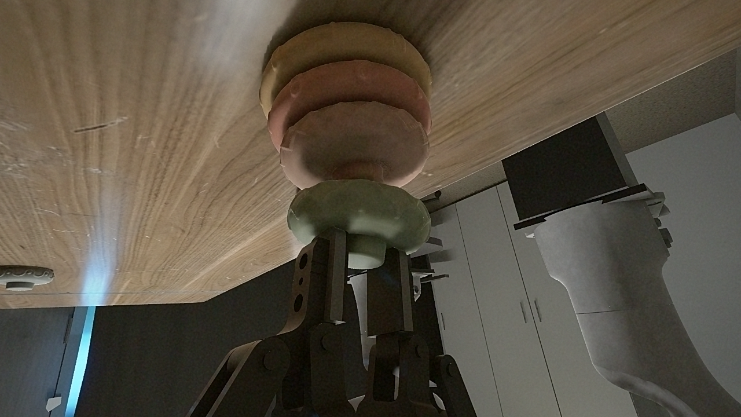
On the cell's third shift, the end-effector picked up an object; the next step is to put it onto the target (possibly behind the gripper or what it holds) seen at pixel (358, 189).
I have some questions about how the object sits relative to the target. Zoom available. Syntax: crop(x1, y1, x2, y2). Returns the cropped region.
crop(220, 110, 450, 340)
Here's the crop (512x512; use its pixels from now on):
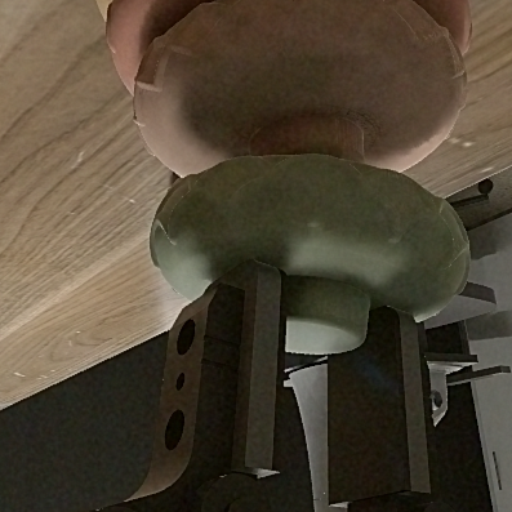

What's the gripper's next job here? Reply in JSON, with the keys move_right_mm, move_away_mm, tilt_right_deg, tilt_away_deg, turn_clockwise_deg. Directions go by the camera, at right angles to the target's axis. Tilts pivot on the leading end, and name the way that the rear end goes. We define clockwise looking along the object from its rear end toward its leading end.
{"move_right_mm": 0.1, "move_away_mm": 0.1, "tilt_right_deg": 10, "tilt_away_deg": 5, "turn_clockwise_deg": 0}
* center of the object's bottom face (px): (313, 222)
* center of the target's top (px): (309, 177)
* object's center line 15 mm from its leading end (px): (307, 286)
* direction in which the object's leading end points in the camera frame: [0.07, -0.90, 0.44]
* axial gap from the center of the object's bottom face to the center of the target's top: 11.0 mm
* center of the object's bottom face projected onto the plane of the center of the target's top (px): (309, 177)
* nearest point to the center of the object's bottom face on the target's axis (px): (314, 222)
